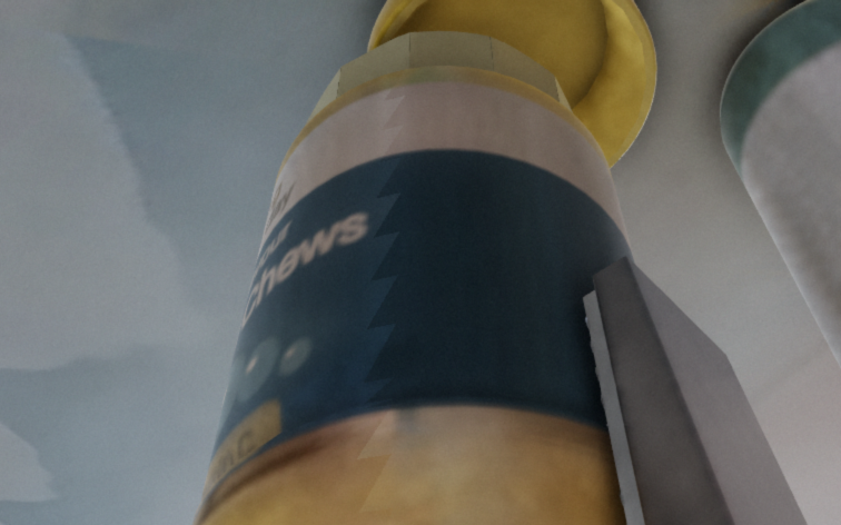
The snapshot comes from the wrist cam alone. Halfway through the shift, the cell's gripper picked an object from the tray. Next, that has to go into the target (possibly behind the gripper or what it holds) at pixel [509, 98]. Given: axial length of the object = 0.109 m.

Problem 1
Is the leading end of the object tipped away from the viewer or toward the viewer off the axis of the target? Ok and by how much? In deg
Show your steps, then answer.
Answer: If it were straight, the object would be seen about 35° from end-on
It's seen about 34° from end-on
Its rear end leans 35 - 34 = 1° toward the viewer, so its leading end points away from the viewer
=> Away, 1°

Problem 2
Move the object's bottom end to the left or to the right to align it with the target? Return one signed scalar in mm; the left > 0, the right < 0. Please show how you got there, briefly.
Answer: Leading end at (441, 153), target at (509, 98)
Gap along the axis ≈ 12.8 mm
Pushed straight in, it lands at (437, 117)
Its miss has a component of 74.1 px to the left
Scale that way ≈ 4.83 px/mm
Offset = 74.1 / 4.83 = 15.3 mm
=> -15.3

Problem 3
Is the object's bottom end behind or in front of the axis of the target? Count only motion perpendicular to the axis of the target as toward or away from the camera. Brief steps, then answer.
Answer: Leading end at (441, 153), target at (509, 98)
Gap along the axis ≈ 12.8 mm
Pushed straight in, it lands at (437, 117)
Its miss has a component of 5.7 px away from the viewer
Scale that way ≈ 4.11 px/mm
Offset = 5.7 / 4.11 = 1.4 mm
=> Behind
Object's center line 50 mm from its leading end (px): (445, 332)
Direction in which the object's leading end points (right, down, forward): [0.01, -0.66, 0.75]
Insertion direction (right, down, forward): [-0.04, -0.67, 0.74]
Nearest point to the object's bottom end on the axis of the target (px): (517, 133)
